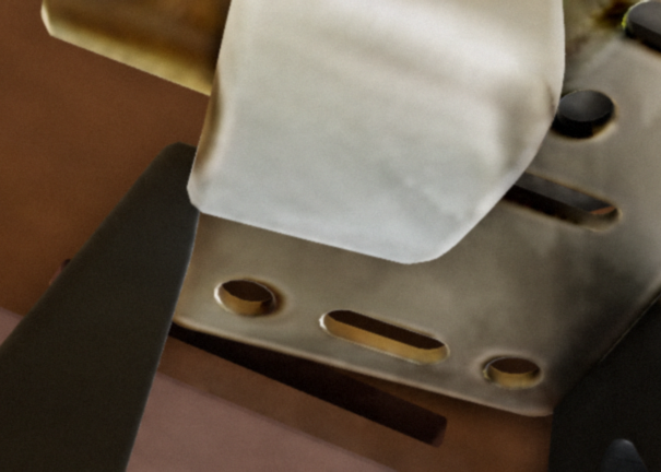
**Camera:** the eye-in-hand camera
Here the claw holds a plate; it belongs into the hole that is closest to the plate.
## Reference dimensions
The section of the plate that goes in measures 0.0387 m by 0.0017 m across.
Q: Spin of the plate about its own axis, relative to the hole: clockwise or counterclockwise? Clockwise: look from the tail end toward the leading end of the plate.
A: counterclockwise
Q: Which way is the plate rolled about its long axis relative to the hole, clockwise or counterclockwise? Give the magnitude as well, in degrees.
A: 9° counterclockwise
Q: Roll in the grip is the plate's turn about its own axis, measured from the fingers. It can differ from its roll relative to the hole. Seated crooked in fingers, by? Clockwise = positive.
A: +3°
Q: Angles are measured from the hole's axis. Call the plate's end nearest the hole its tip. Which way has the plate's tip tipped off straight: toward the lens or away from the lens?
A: Away from the lens, by 2°.
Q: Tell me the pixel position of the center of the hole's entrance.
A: (254, 354)
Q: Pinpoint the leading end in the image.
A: (355, 368)
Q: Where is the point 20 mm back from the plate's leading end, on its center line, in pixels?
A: (428, 246)
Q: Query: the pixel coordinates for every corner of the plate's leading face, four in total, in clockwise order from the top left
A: (171, 309), (527, 408), (527, 423), (166, 324)
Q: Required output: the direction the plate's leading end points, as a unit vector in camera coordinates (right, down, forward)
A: [-0.34, 0.59, 0.73]
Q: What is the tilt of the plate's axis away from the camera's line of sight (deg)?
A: 35
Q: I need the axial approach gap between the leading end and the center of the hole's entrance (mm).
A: 3.9
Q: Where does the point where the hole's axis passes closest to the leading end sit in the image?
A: (264, 331)
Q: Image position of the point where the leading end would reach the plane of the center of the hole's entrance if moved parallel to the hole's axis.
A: (342, 389)
